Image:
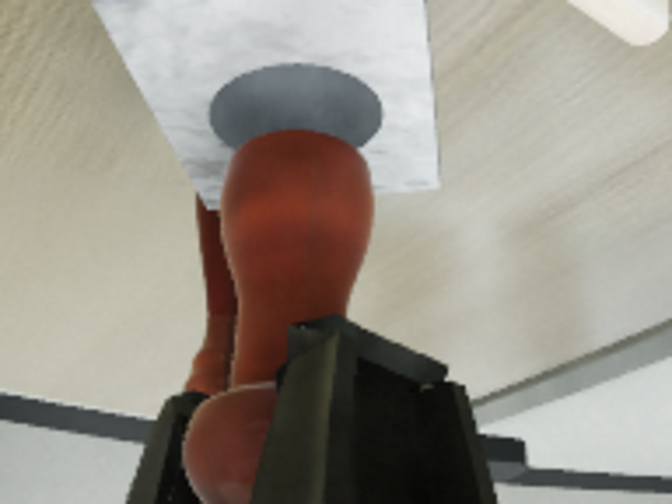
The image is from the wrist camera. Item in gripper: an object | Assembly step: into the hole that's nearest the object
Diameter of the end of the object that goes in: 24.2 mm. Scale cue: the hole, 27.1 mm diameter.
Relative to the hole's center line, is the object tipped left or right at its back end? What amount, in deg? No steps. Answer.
Left, 2.2°
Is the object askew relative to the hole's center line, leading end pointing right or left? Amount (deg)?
Right, 2.2°
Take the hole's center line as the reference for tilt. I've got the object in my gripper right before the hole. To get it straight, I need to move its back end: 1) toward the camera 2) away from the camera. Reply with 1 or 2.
2
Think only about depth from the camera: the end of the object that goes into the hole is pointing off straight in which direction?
Away from the camera
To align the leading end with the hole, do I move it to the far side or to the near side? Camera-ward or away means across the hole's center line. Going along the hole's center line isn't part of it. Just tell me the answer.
Near side
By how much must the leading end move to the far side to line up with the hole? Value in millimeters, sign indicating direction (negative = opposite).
-9
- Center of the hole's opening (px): (295, 118)
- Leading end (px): (298, 171)
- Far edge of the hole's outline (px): (296, 164)
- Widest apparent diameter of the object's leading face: 145 px
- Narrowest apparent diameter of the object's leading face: 85 px
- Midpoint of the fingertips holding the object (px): (293, 378)
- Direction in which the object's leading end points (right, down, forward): [0.04, -0.84, 0.54]
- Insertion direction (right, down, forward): [0.00, -0.88, 0.47]
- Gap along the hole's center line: 4 mm
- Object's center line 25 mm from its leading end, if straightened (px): (299, 316)
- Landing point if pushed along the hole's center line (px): (298, 150)
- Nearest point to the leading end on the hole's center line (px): (295, 140)
